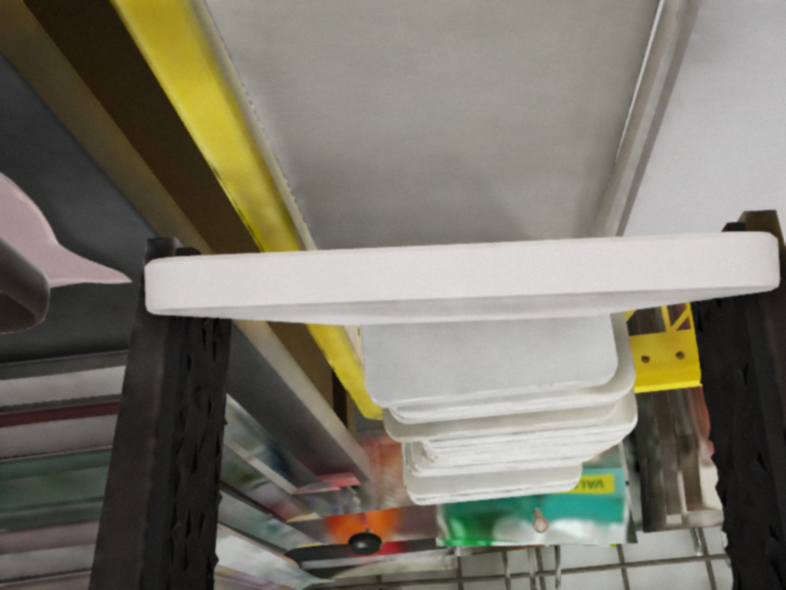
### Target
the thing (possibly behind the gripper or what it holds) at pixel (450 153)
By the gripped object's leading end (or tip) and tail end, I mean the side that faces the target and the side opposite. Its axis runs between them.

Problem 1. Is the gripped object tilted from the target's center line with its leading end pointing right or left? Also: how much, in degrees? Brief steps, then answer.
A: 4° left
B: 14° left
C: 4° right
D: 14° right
Leading end at (458, 284)
10 mm back along its center line: (460, 333)
If it were straight, that would be at (464, 331)
The difference has a component of 3.7 px left
At about 5.0 px/mm, that's 3.7 / 5.0 = 0.7 mm
Its tail end leans asin(0.7 / 10) = 4° that way, so its leading end points right
So: C

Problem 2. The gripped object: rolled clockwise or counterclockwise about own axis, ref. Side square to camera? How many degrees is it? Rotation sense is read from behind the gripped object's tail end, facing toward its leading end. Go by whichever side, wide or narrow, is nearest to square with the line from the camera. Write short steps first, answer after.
Across its leading end, its midline runs from (279, 291) to (645, 277)
Square to the camera, that would run from (279, 291) to (644, 277)
So it's rolled about 1° counterclockwise
So: counterclockwise, 1°

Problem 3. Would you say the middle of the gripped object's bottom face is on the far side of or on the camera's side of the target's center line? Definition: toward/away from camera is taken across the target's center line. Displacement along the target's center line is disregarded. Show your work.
Leading end at (458, 284), target at (450, 153)
Gap along the axis ≈ 28.7 mm
Pushed straight on, it lands at (445, 161)
Its miss has a component of 7.4 px away from the camera
Scale that way ≈ 2.4 px/mm
Offset = 7.4 / 2.4 = 3.1 mm
So: far side

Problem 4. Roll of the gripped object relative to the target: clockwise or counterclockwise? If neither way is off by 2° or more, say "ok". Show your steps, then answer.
Across its leading end, its midline runs from (279, 291) to (645, 277)
Matched to the target, that would run from (279, 291) to (644, 277)
So it's rolled about 1° counterclockwise
So: ok

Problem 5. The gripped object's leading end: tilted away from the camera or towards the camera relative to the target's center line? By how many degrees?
towards, 19°

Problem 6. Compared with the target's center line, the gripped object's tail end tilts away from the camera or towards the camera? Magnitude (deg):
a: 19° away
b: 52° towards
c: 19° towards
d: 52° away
a

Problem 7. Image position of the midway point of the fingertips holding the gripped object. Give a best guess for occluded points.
(454, 265)

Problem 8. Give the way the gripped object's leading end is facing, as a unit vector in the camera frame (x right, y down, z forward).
[-0.03, -1.00, 0.05]

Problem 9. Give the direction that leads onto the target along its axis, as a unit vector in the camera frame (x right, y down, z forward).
[-0.08, -0.93, 0.37]
